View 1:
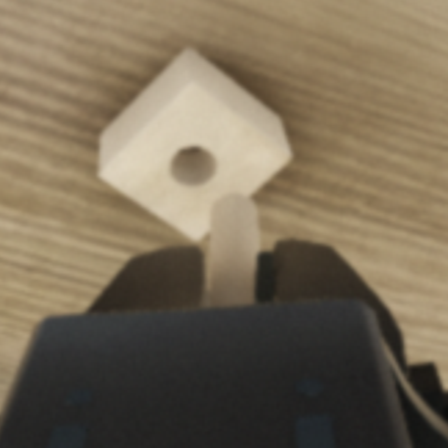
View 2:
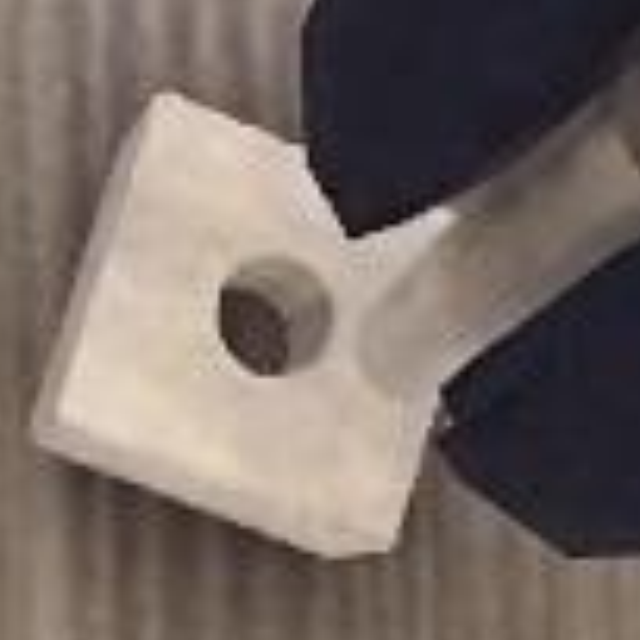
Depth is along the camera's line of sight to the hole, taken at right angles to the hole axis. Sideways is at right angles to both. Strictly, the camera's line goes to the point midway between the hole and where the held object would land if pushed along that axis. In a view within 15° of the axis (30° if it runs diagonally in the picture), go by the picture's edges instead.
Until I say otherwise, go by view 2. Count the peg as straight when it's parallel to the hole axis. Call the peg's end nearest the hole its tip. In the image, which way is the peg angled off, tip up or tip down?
Tip down

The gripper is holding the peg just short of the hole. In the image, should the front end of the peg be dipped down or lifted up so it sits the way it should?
up

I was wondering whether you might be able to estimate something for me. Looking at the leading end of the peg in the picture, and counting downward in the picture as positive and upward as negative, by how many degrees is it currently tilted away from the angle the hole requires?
+5°

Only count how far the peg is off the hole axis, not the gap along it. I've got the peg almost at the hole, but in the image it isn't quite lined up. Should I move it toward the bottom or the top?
top

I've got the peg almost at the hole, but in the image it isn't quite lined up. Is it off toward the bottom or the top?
bottom

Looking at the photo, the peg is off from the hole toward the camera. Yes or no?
No

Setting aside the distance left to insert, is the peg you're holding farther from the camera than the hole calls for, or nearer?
Farther

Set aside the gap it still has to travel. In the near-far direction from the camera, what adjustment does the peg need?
Move it nearer the camera.
